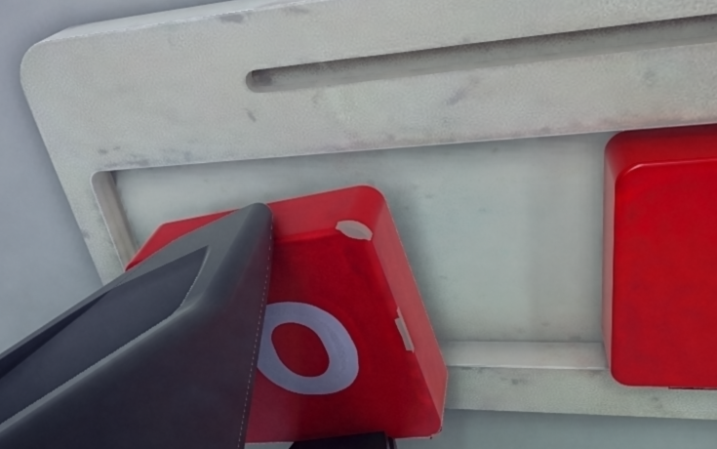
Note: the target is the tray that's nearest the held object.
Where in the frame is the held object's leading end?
(301, 303)
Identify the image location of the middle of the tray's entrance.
(346, 267)
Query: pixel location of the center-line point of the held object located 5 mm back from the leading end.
(290, 329)
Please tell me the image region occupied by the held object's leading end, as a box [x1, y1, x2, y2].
[149, 177, 452, 396]
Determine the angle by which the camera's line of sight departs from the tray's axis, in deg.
37
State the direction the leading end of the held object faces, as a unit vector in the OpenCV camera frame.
[0.26, -0.52, 0.81]
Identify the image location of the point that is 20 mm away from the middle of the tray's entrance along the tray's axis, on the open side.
(312, 371)
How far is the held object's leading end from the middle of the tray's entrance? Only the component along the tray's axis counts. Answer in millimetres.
6.2 mm
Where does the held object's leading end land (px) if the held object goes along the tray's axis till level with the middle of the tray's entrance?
(312, 276)
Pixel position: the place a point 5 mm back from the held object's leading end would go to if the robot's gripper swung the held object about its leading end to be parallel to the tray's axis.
(291, 328)
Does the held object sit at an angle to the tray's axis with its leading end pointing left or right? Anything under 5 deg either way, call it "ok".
ok
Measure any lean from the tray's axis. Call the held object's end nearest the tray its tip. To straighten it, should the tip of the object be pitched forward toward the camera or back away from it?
The tip should be pitched back away from the camera.
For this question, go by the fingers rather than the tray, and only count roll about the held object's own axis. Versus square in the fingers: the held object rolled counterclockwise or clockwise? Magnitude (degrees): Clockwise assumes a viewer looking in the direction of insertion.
6 deg clockwise
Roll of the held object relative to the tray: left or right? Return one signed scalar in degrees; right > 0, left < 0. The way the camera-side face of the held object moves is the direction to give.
-9
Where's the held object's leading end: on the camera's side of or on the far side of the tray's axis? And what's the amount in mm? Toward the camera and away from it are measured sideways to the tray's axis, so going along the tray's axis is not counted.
3.5 mm to the far side
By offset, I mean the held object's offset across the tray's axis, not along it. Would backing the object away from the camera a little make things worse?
Yes
